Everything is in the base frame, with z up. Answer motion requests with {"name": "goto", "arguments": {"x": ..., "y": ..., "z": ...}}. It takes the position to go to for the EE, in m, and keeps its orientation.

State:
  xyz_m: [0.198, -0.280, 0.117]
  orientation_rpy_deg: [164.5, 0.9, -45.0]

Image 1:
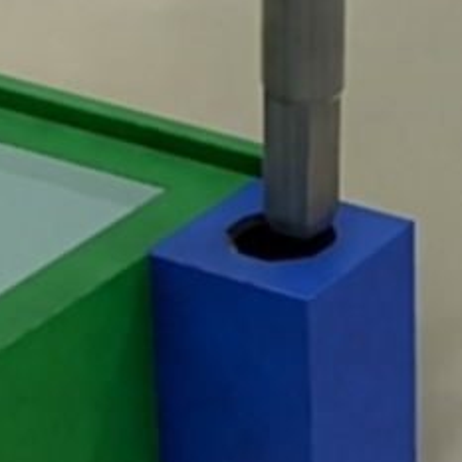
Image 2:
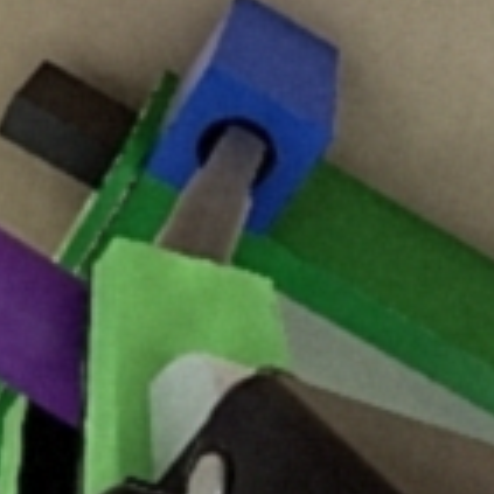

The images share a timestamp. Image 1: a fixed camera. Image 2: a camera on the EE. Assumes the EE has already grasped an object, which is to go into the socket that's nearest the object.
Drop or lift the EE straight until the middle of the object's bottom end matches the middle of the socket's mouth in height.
{"name": "goto", "arguments": {"x": 0.198, "y": -0.280, "z": 0.115}}
